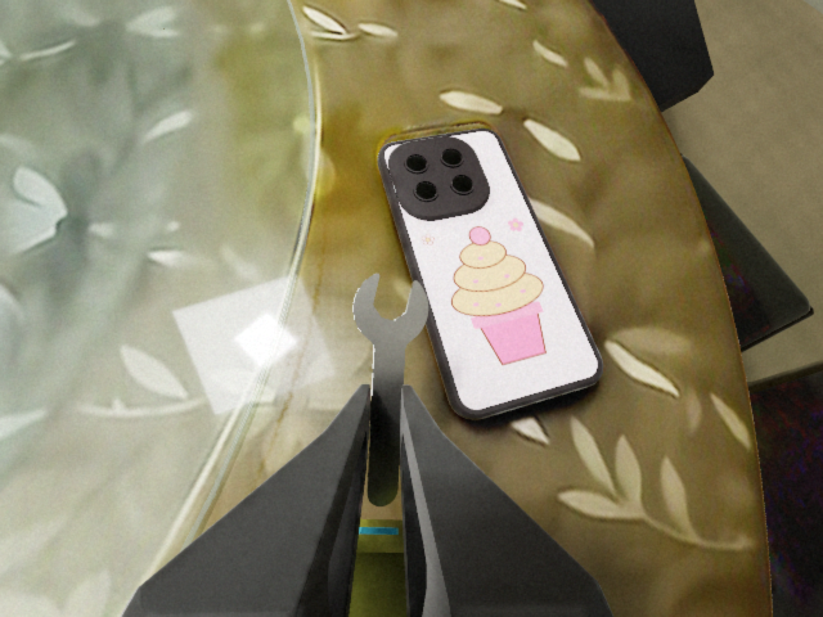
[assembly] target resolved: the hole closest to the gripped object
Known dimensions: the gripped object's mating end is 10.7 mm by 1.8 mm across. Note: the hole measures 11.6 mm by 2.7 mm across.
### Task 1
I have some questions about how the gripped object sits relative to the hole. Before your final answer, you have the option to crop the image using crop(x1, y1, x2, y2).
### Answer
crop(320, 410, 480, 570)
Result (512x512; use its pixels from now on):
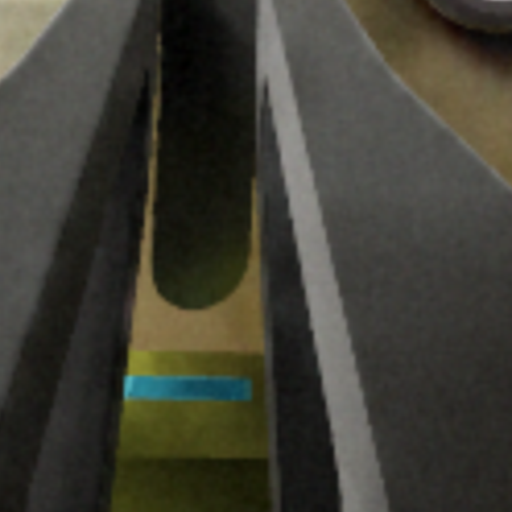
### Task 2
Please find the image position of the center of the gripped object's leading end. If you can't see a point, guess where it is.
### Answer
(197, 304)
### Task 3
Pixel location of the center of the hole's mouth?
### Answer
(187, 387)
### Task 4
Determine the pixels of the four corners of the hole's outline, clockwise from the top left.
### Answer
(131, 376), (244, 379), (244, 399), (129, 396)
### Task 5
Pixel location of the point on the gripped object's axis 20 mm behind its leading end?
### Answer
(206, 120)
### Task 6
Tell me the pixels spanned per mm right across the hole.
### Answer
9.8
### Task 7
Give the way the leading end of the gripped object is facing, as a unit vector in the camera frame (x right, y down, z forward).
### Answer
[-0.05, 1.00, 0.03]
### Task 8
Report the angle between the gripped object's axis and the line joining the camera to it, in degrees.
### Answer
57.6
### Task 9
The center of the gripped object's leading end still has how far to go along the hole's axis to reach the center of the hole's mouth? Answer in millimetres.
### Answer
5.2 mm
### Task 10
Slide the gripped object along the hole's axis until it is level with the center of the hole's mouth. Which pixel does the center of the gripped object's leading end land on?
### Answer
(195, 350)
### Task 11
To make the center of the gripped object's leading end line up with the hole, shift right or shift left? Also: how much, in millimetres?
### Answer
0.6 mm left
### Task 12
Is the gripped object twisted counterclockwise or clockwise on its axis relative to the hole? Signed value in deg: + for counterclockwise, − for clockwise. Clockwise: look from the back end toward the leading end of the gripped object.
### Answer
13.8
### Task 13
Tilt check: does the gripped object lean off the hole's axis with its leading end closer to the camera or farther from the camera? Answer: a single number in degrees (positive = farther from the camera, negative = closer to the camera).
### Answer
-4.3
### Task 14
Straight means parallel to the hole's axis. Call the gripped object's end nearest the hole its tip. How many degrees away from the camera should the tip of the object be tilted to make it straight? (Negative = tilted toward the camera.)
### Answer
4.3°
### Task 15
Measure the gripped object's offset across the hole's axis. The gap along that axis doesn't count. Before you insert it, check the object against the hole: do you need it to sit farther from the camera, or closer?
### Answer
Closer
